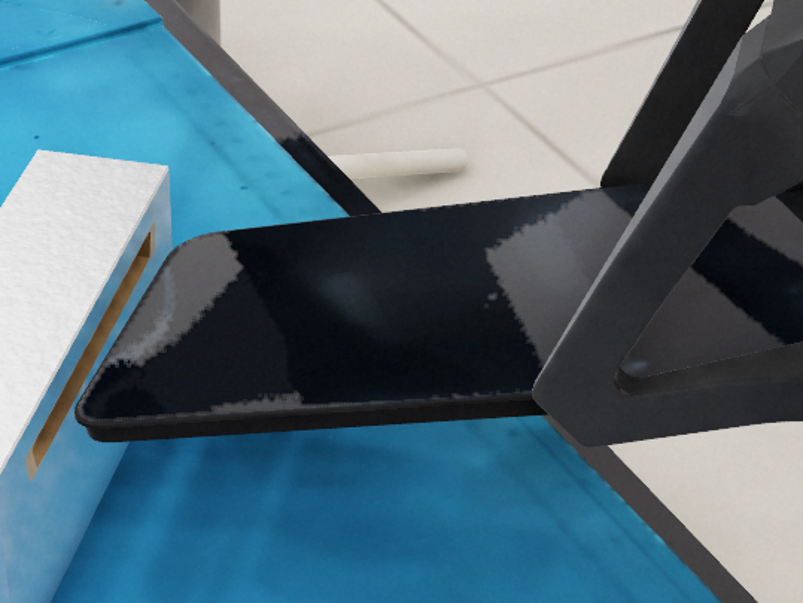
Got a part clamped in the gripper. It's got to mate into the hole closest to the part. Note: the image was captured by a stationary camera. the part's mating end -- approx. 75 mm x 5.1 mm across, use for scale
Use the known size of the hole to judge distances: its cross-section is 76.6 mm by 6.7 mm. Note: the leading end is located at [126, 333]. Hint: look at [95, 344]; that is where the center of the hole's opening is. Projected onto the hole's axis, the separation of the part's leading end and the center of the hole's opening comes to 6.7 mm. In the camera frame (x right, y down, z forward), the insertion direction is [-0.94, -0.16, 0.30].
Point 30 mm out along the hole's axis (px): [234, 366]
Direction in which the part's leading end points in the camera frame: [-0.88, 0.04, 0.47]
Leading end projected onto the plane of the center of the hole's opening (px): [95, 329]
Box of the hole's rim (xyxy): [33, 229, 151, 470]
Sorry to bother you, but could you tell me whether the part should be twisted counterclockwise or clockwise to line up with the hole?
Counterclockwise
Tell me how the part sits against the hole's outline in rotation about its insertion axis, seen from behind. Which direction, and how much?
Clockwise, 4 degrees
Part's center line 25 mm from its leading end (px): [238, 324]
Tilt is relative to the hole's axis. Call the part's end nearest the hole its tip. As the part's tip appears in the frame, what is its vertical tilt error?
Tip tilted down
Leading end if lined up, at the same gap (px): [126, 349]
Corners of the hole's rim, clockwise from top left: [150, 229], [151, 254], [36, 470], [33, 444]
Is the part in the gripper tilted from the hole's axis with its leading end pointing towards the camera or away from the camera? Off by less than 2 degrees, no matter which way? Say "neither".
Away
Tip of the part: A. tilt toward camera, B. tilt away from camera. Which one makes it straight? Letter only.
A
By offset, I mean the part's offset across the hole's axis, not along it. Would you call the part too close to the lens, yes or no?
Yes
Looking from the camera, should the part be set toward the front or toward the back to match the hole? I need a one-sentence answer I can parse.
It should be set toward the back.
